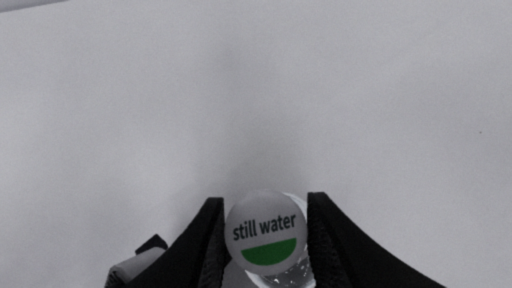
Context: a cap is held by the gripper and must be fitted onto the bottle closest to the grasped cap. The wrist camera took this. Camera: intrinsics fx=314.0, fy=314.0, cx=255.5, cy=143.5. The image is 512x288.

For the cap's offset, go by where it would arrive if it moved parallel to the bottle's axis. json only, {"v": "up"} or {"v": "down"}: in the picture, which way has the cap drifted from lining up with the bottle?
{"v": "down"}
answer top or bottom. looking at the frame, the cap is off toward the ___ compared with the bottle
bottom
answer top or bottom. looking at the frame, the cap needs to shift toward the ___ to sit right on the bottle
top
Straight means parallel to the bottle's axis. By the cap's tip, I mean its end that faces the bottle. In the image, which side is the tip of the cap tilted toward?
Left
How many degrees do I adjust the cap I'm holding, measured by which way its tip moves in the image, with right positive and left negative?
5°
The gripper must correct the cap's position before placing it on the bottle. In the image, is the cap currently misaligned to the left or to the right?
To the left
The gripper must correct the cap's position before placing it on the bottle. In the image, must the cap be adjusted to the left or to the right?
To the right
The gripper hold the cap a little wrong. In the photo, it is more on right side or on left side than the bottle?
Left side
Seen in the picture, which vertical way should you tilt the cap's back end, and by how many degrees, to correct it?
Up, 16°
